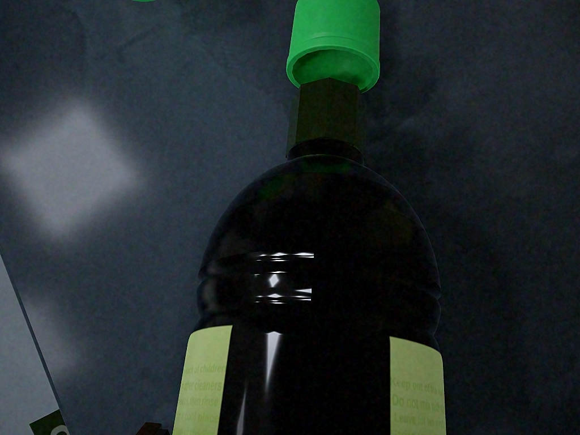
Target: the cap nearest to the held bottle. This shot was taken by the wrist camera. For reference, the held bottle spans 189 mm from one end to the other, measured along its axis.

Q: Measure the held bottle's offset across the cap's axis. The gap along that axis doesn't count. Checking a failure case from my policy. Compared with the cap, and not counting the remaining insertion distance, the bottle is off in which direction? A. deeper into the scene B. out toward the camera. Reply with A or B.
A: A
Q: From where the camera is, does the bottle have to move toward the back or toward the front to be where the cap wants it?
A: front
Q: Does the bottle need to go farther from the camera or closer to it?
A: Closer to the camera, by 4.7 mm.
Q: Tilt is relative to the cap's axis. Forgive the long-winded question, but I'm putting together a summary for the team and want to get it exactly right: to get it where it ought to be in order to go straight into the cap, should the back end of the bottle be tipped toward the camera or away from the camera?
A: Away
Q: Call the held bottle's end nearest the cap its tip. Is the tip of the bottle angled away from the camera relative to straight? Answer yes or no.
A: yes
